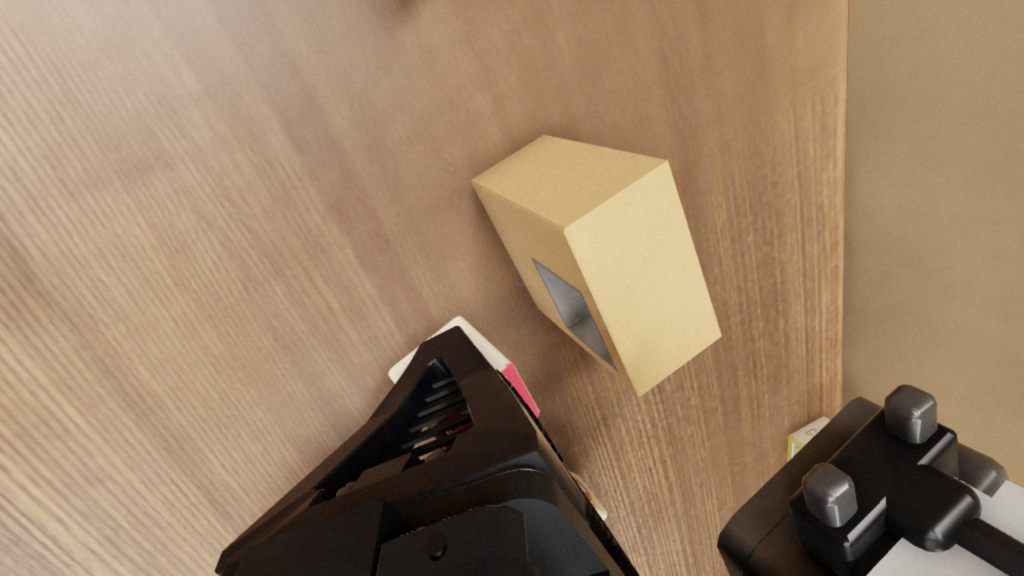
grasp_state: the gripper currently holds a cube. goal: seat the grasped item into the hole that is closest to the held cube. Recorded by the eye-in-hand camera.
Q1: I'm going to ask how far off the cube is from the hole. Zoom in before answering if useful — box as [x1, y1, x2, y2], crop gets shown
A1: [410, 170, 700, 460]
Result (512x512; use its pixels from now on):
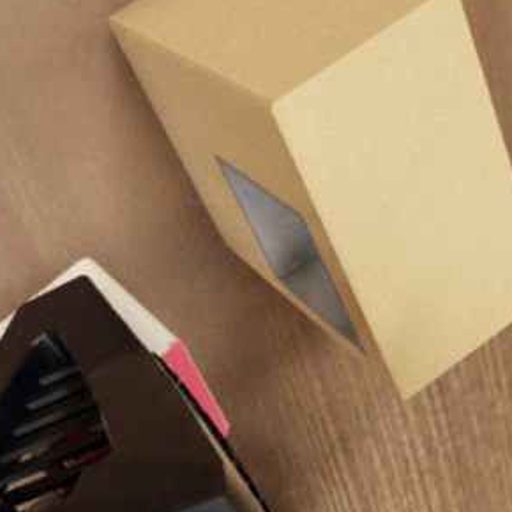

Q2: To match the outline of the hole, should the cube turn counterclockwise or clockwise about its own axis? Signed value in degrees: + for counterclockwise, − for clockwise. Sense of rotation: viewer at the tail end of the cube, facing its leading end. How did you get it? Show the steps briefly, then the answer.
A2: Across its leading end, its midline runs from [117, 300] to [208, 387]
Matched to the hole, that would run from [124, 311] to [201, 376]
So it's rolled about 12° clockwise
Answer: 12

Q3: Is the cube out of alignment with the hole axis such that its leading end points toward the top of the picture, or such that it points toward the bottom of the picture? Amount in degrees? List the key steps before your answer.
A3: Leading end at [160, 341]
10 mm back along its center line: [118, 376]
If it were straight, that would be at [115, 372]
The difference has a component of 5.1 px toward the bottom of the picture
At about 5.51 px/mm, that's 5.1 / 5.51 = 0.9 mm
Its tail end leans asin(0.9 / 10) = 5° that way, so its leading end points toward the top of the picture
Answer: 5 degrees up

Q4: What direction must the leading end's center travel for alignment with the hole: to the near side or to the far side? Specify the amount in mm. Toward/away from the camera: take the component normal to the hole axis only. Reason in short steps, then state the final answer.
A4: Leading end at [160, 341], hole at [287, 251]
Gap along the axis ≈ 29.5 mm
Pushed straight in, it lands at [288, 252]
Its miss has a component of 0.1 px to the near side
Scale that way ≈ 1.17 px/mm
Offset = 0.1 / 1.17 = 0.1 mm
Answer: 0.1 mm to the far side

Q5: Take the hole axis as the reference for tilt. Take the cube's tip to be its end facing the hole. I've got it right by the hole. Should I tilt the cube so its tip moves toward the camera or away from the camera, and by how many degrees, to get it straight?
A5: Tip toward the camera, 5°

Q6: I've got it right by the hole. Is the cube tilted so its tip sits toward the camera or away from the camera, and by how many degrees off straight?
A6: Tip away from the camera, 5°

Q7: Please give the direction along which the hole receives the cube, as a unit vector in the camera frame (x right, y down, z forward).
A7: [0.82, -0.55, 0.15]

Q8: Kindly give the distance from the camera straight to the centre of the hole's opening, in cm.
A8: 17.6 cm

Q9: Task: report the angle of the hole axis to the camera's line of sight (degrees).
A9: 77
